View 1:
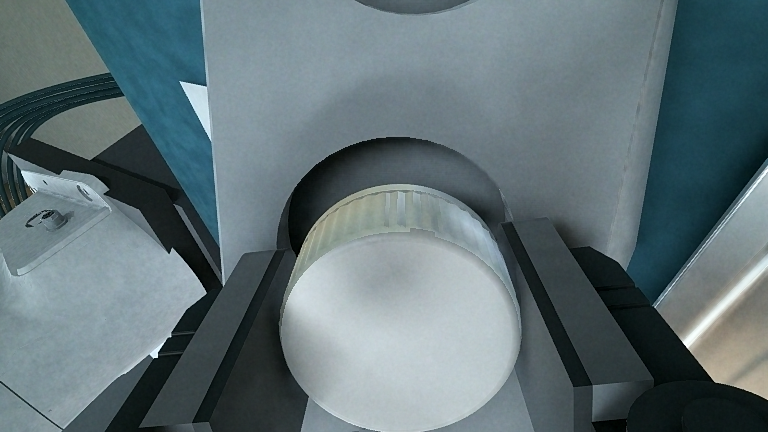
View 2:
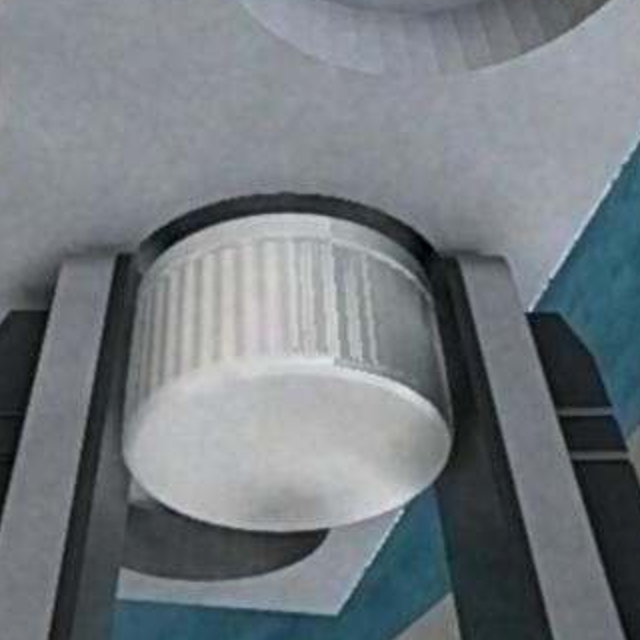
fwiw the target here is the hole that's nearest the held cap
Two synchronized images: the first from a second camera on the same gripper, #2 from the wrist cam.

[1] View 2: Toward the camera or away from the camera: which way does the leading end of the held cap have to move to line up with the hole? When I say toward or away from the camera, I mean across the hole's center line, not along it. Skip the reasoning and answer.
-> Away

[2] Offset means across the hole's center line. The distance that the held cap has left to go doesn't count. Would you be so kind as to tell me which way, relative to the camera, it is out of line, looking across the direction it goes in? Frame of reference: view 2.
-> Toward the camera
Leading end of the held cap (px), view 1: [399, 281]
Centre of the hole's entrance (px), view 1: [396, 254]
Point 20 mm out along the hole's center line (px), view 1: [396, 325]
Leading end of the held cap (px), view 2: [284, 311]
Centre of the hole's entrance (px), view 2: [284, 307]
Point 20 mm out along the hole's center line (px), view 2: [286, 486]
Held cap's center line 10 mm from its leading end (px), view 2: [286, 397]
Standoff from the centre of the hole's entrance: 3 mm
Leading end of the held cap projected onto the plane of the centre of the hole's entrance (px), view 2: [283, 289]
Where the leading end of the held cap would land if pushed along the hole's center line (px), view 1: [399, 273]

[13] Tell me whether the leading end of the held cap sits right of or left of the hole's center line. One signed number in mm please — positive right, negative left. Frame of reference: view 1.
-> 1
